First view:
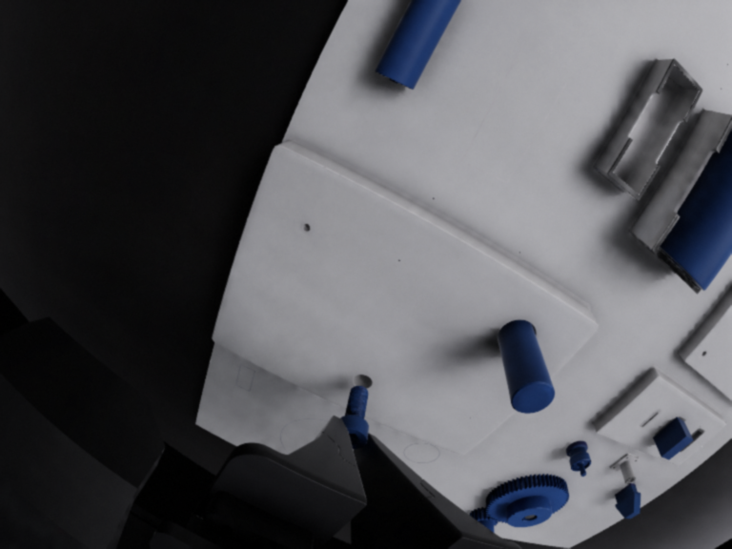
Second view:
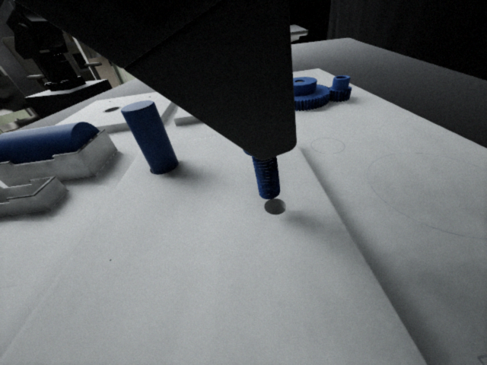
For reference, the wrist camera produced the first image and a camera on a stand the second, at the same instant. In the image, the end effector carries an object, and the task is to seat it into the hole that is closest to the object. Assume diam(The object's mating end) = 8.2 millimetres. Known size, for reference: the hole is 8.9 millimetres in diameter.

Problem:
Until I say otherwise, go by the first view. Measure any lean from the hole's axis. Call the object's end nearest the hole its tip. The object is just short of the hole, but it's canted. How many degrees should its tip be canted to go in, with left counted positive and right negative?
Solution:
-2°

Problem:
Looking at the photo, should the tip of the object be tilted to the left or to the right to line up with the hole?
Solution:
To the right.

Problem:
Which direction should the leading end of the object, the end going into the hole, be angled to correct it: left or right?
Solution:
right

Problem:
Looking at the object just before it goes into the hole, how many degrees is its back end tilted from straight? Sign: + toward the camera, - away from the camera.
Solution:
+4°

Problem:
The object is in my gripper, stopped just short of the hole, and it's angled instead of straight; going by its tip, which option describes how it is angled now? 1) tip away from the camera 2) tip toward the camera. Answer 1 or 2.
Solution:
1

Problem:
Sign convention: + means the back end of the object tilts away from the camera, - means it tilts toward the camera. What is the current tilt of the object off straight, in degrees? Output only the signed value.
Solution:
-4

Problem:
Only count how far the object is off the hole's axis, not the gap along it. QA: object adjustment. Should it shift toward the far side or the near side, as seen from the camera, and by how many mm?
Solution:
Far side, 2.5 mm

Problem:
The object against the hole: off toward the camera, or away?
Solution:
toward the camera

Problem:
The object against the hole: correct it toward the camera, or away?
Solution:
away
